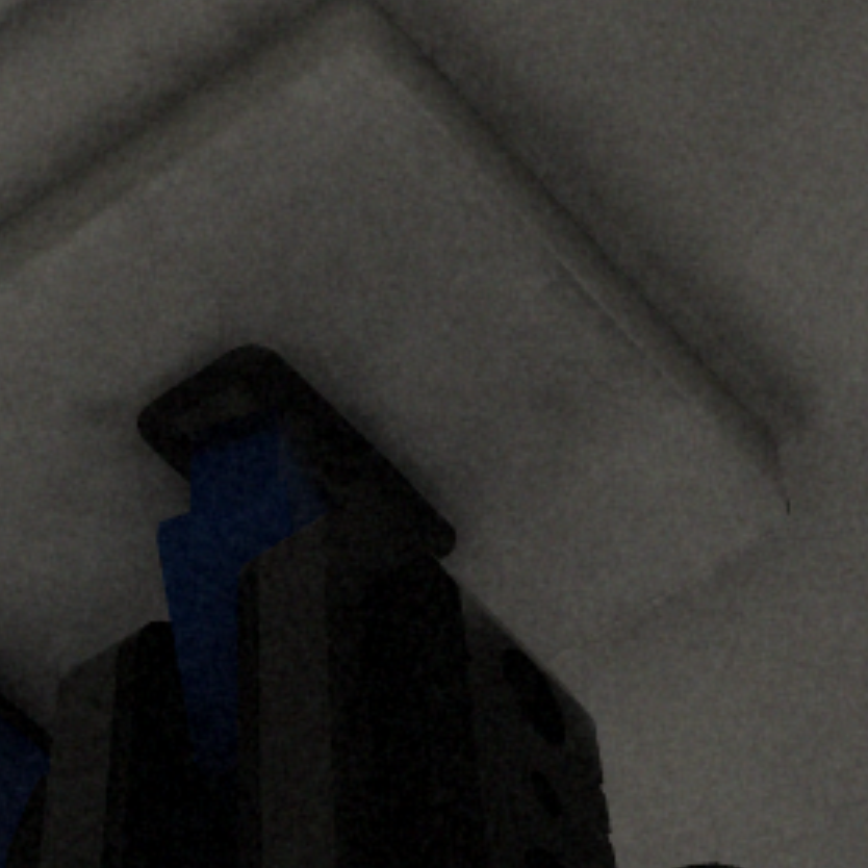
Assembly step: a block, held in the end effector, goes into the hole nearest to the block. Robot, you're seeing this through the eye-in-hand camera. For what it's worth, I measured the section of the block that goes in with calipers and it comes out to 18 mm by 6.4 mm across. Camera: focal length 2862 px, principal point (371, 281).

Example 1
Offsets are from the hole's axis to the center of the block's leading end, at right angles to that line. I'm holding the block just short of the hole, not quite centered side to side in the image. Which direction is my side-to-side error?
Leftward.

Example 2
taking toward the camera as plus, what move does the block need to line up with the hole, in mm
+2 mm

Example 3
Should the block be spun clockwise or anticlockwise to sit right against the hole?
anticlockwise

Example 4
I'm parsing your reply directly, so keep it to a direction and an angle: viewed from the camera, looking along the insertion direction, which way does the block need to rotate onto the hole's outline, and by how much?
counterclockwise 14°
